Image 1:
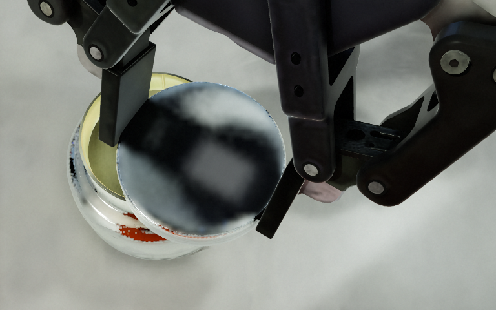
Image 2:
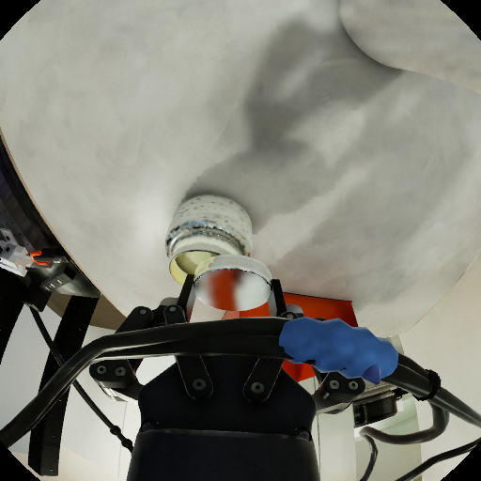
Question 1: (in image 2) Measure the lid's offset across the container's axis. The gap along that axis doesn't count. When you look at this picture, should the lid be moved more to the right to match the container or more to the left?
left
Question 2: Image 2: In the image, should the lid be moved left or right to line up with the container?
Left
